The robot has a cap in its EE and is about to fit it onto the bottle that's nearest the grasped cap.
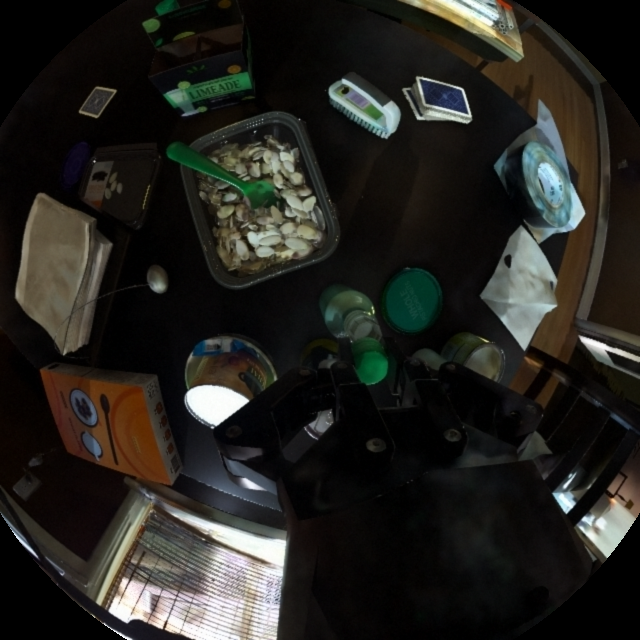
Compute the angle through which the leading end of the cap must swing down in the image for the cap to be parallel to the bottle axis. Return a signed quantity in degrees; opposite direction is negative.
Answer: 7
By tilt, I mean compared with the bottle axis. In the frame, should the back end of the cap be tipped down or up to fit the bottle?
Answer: up
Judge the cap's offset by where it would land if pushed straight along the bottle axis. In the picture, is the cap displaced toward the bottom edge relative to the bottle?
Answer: Yes
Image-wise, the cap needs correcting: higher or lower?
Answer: Higher
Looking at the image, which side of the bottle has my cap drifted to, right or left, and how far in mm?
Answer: Left, 2.3 mm
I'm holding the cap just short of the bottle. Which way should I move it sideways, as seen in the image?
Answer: Right.
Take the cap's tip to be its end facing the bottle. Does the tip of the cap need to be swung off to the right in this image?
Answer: No.
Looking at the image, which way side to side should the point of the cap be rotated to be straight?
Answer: Left
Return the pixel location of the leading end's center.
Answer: [365, 354]
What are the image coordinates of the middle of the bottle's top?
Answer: [368, 335]
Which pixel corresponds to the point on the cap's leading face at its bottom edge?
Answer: [364, 369]
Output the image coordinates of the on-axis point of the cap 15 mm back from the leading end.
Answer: [368, 364]
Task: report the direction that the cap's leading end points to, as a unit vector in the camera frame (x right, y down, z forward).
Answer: [0.02, -0.32, 0.95]
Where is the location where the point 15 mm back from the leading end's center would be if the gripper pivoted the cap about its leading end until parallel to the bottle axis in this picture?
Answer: [371, 362]
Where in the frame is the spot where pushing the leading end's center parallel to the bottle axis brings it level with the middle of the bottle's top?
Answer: [364, 351]
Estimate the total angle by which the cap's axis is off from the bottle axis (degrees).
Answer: 8 degrees
